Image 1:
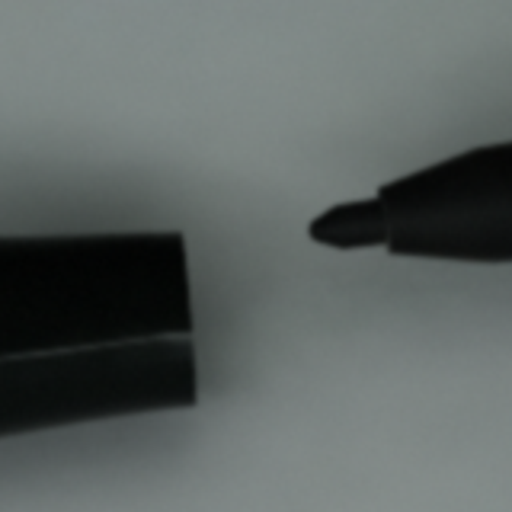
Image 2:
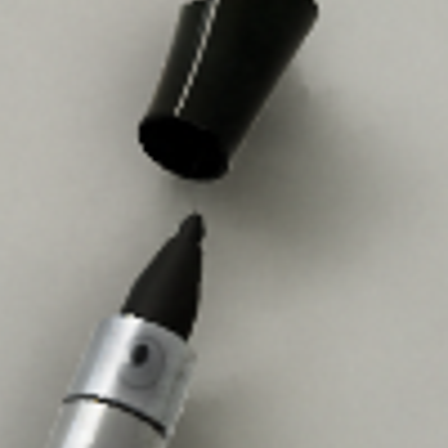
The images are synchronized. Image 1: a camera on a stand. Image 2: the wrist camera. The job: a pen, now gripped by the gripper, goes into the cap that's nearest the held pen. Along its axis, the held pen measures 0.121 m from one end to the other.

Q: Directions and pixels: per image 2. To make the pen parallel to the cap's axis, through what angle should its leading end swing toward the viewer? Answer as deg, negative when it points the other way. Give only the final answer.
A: 0
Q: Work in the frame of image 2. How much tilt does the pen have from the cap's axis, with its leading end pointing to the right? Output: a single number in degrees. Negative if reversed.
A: -5
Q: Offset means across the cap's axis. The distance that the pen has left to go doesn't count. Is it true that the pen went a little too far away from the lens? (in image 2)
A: No
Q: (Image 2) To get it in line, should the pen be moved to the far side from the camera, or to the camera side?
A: To the far side from the camera, 2.5 mm.
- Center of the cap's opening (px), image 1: x=188, y=319
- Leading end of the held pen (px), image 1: x=308, y=231
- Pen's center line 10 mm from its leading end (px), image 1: x=419, y=215
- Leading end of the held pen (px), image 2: x=198, y=213
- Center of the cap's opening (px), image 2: x=182, y=148
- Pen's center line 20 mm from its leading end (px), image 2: x=154, y=324
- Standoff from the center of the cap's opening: 11.2 mm
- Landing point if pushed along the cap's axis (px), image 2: x=225, y=160
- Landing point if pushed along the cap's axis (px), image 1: x=181, y=241
